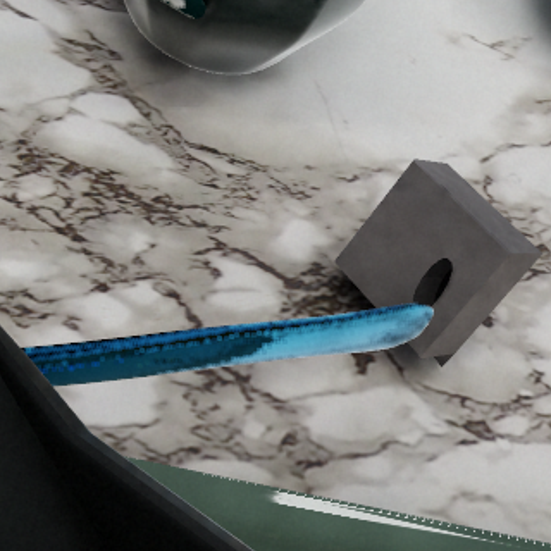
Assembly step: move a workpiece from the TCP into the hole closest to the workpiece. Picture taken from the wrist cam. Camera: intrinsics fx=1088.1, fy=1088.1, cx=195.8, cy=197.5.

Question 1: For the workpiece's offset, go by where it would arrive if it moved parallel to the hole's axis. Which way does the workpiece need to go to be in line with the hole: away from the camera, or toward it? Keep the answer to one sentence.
It needs to go away from the camera.

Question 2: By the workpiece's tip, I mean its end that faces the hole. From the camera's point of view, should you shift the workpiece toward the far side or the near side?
The far side

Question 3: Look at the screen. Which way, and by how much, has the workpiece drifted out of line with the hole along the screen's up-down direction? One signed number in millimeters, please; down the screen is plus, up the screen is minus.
+8.0 mm

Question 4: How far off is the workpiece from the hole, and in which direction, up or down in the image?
8.0 mm down
